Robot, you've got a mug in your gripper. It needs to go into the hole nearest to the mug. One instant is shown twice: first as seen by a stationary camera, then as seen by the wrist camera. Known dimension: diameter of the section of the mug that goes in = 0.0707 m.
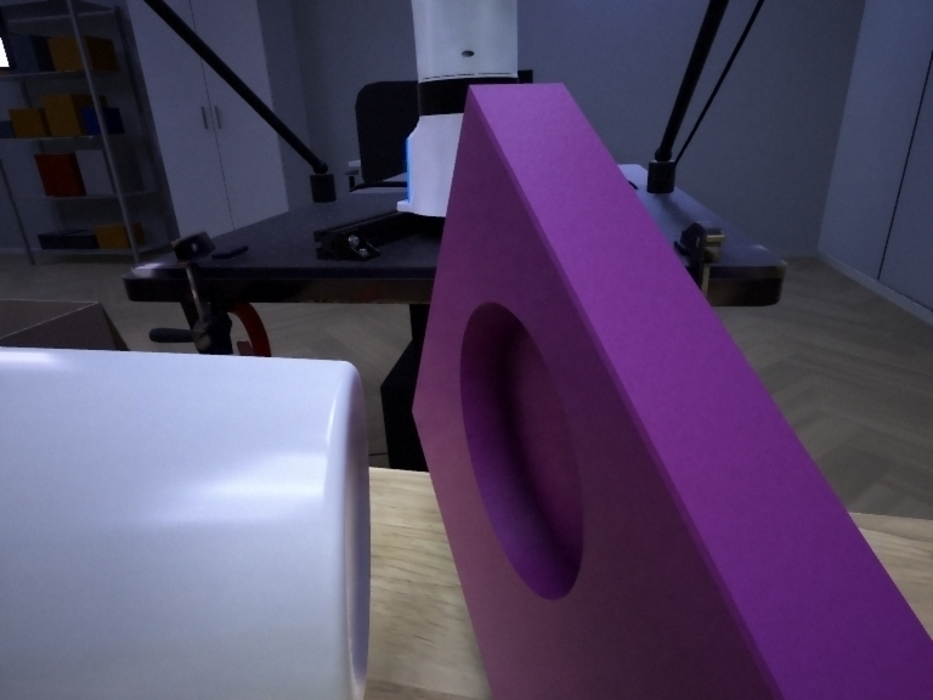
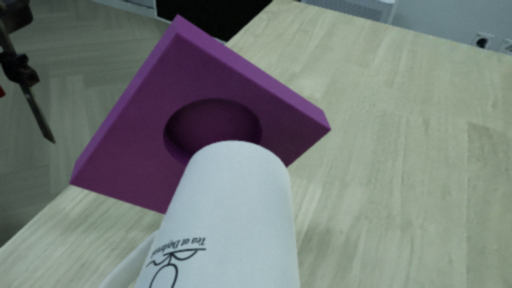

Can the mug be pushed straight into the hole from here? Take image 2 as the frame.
No. Swing the mug's rear end 13 degrees right and 4 degrees away from the camera, pivoting on its leading end. Shift the mug 14.4 mm left and 3.1 mm towards the camera. Then push it straight in.
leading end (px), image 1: [363, 528]
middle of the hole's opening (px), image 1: [507, 446]
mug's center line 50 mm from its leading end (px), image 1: [103, 544]
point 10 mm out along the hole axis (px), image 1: [469, 455]
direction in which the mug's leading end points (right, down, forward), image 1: [0.99, -0.03, 0.10]
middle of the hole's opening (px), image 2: [213, 137]
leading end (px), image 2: [238, 177]
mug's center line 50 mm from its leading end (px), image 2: [227, 241]
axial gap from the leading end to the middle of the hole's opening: 38.4 mm
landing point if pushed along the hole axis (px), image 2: [233, 138]
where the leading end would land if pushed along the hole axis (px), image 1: [533, 485]
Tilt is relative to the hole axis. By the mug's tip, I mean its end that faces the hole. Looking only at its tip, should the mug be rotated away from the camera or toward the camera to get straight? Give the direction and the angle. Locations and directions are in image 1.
Away from the camera, 9°
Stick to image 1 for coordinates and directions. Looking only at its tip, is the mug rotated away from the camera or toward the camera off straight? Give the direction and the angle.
Toward the camera, 9°
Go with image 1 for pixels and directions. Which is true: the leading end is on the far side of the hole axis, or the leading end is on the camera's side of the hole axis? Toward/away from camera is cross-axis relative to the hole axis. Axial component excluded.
camera's side
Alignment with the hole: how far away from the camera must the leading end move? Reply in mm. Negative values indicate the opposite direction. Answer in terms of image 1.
10.8
